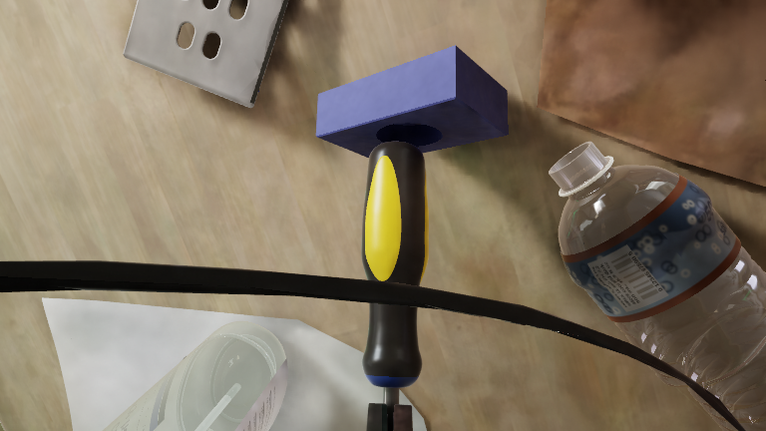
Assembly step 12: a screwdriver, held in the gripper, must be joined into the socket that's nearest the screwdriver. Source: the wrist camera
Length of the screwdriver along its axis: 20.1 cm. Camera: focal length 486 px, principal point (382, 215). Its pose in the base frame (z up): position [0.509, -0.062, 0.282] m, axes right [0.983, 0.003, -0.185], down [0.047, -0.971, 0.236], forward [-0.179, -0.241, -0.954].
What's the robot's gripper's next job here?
Swing the screwdriver's rear end 3.7° away from the viewer, pivoting on its leading end. Shift the screwdriver 5.2 mm to the right. Then slide it straight in.

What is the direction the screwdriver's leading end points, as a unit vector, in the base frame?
[-0.06, 0.88, -0.48]

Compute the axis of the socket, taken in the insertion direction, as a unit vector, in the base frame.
[-0.06, 0.91, -0.42]

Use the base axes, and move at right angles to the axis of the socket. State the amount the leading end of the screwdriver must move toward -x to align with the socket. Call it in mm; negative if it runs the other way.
-5.1

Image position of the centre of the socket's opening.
(408, 135)

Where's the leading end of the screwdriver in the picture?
(396, 146)

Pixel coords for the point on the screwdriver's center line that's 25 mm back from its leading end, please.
(395, 201)

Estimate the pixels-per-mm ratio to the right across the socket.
2.3

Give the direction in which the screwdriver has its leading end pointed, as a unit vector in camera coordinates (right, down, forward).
[0.03, -0.97, 0.26]

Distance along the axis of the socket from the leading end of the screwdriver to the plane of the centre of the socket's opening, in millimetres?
4.7 mm

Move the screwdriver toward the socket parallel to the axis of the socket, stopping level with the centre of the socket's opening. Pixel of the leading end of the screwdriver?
(397, 135)
